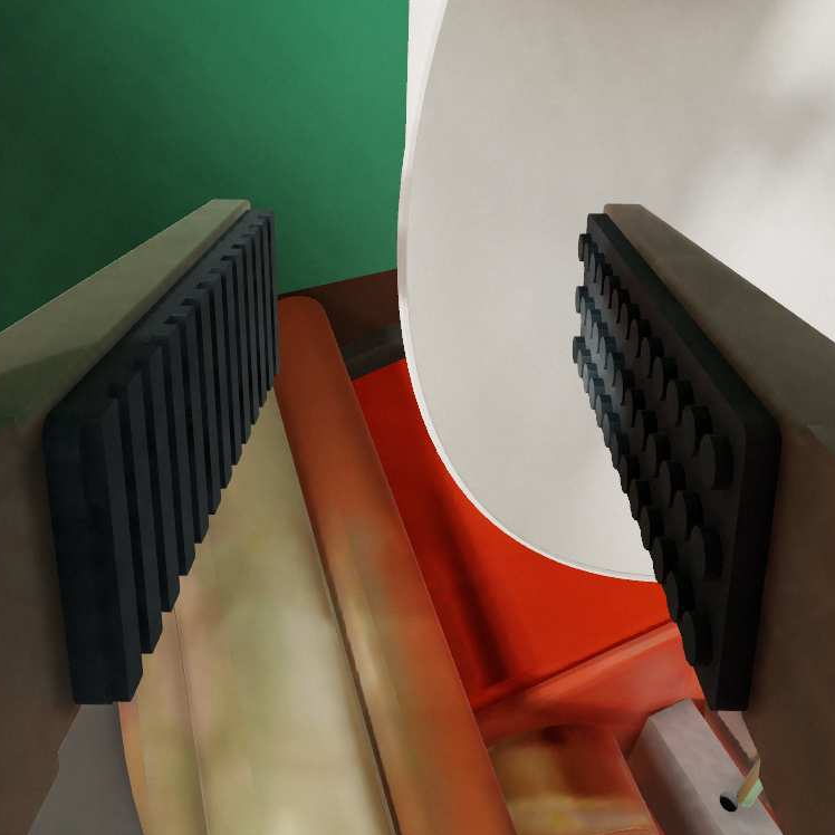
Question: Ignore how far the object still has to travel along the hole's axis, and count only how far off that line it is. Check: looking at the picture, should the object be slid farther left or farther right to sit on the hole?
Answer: Farther left
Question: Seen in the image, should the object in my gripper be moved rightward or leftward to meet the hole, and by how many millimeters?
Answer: Leftward, 4 mm
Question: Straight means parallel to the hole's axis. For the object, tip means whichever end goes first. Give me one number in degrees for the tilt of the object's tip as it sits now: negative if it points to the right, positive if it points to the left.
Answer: -3°
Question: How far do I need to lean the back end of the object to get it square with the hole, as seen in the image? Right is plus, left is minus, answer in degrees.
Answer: 3°
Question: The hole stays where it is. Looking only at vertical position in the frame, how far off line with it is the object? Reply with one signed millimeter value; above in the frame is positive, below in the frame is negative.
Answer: -1 mm
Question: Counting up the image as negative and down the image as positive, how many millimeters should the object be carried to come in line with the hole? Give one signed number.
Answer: -1 mm
